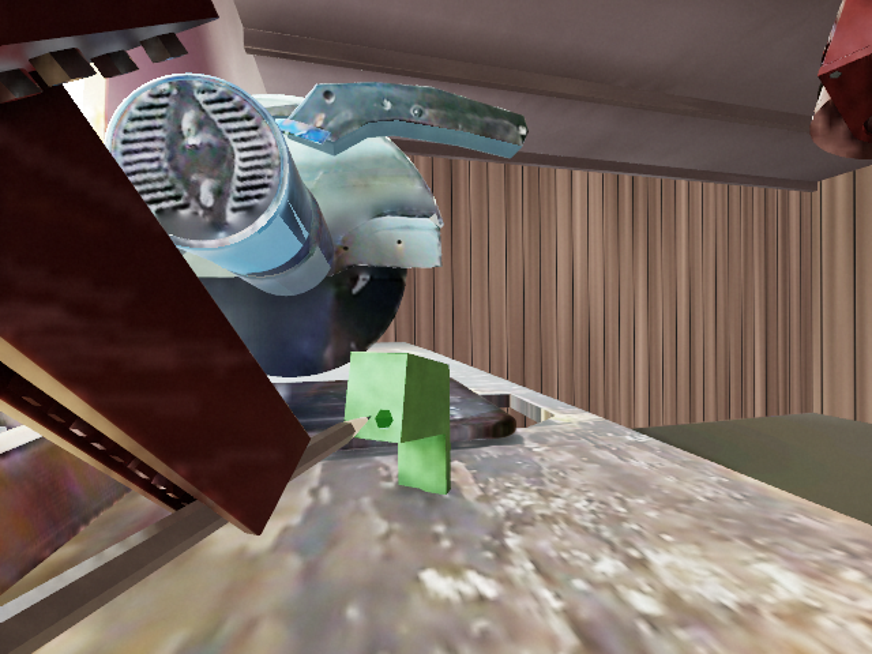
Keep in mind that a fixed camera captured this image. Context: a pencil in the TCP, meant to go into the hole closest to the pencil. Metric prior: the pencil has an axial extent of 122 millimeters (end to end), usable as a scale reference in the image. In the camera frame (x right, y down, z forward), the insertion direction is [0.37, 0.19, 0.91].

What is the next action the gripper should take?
Swing the pencil's back end 15 deg up in the image, pivoting on its leading end. Shift the pencil 1 mm down in the image and 2 mm closer to the camera. Then guide it straight in.

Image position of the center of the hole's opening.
(384, 419)

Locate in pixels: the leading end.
(370, 416)

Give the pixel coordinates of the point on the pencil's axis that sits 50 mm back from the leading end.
(272, 475)

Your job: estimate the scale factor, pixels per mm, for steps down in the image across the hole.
2.7

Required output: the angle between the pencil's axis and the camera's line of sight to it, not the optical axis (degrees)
33 deg

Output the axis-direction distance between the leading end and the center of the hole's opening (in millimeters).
6 mm

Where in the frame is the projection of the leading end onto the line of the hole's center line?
(376, 419)

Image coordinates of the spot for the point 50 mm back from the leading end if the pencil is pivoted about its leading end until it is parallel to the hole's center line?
(265, 422)

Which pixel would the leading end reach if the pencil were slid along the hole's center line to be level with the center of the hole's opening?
(378, 415)

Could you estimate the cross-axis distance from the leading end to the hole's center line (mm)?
3 mm
